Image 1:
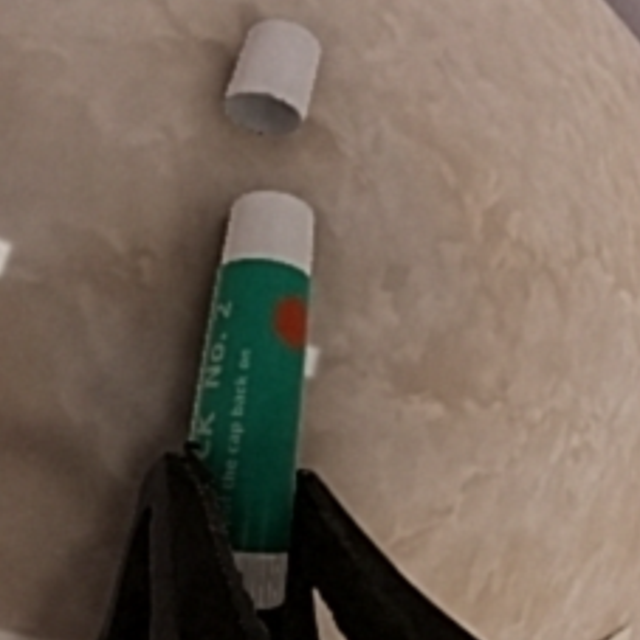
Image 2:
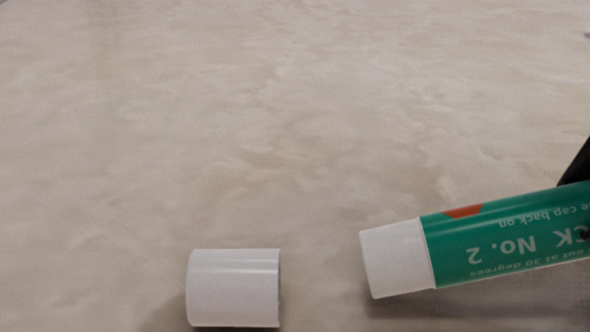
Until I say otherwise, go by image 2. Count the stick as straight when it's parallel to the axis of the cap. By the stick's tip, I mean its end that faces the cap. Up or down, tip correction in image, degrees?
Up 11.7°
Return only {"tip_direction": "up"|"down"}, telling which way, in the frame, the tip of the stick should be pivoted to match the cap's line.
{"tip_direction": "up"}
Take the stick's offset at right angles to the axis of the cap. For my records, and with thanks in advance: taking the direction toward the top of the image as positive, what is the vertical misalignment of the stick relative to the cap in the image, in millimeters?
+6 mm
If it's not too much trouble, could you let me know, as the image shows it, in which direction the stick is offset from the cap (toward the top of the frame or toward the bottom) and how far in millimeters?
Toward the top of the frame, 6 mm
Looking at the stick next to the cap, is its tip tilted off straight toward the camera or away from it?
Its tip is tilted off away from the camera.
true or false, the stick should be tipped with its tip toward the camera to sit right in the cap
true
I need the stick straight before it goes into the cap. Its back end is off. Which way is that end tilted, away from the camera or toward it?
Toward the camera.
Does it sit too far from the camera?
Yes.
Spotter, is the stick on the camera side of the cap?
No
